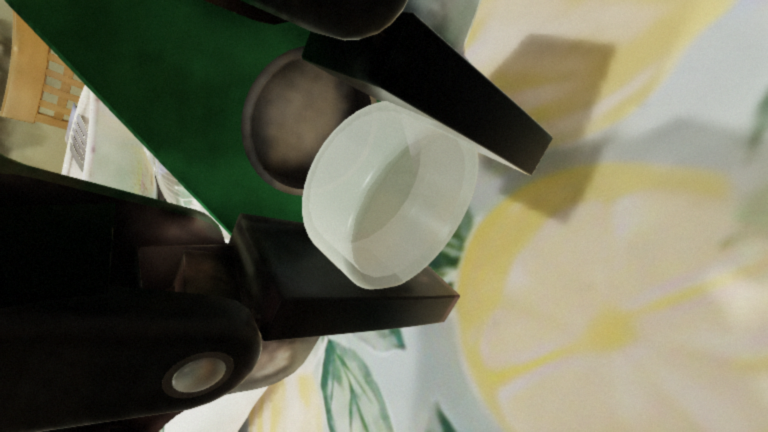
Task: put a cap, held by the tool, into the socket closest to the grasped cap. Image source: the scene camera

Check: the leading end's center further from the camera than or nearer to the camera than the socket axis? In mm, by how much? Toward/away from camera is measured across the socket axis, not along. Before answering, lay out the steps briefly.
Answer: Leading end at (371, 182), socket at (318, 128)
Gap along the axis ≈ 27.6 mm
Pushed straight in, it lands at (299, 133)
Its miss has a component of 13.8 px nearer to the camera
Scale that way ≈ 3.95 px/mm
Offset = 13.8 / 3.95 = 3.5 mm
Answer: nearer, 3.5 mm
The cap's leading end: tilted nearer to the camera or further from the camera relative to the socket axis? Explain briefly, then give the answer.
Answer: Leading end at (371, 182)
10 mm back along its center line: (414, 210)
If it were straight, that would be at (410, 209)
The difference has a component of 3.7 px further from the camera
At about 3.94 px/mm, that's 3.7 / 3.94 = 0.9 mm
Its tail end leans asin(0.9 / 10) = 5° that way, so its leading end points nearer to the camera
Answer: nearer
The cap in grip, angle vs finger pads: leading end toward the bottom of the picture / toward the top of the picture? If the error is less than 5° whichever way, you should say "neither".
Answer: neither
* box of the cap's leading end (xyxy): [298, 98, 427, 252]
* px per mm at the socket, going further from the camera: 3.8
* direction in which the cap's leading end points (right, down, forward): [-0.67, -0.48, 0.57]
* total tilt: 5°
